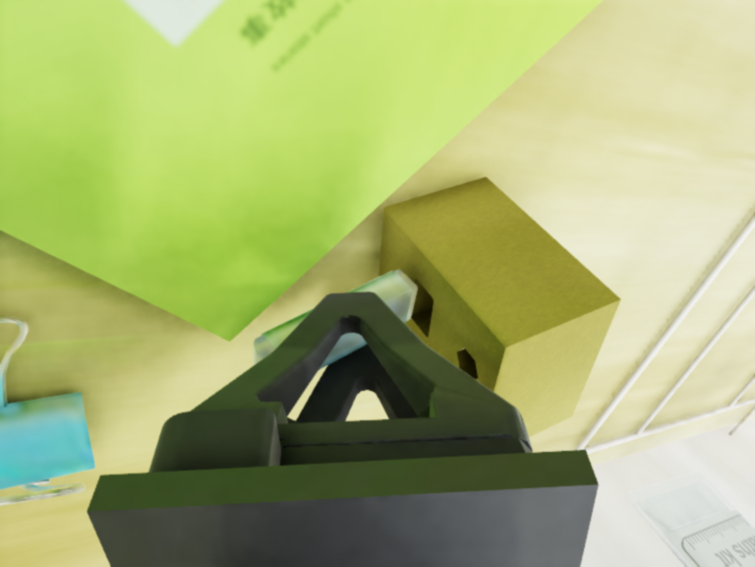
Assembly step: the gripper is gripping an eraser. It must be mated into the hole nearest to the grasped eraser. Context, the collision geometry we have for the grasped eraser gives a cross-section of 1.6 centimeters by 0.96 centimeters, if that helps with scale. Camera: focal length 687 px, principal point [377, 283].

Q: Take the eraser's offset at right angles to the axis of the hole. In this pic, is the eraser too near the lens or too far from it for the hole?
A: Too far
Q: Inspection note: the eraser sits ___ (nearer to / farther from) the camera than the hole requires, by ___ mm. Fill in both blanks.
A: Farther from, 2 mm
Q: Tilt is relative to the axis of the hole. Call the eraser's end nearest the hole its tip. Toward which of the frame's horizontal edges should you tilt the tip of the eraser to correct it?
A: Toward the bottom edge
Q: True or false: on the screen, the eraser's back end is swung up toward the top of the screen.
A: False
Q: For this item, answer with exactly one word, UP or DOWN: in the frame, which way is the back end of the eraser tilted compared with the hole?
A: DOWN
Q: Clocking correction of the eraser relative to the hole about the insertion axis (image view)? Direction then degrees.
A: CCW 4 deg
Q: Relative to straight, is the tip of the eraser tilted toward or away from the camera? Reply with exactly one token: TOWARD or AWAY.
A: AWAY
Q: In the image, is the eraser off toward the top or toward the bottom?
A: Top
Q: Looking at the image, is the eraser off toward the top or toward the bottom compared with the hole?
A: It's off toward the top of the image.
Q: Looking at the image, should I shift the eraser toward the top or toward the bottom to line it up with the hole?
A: Shift it toward the bottom of the image.
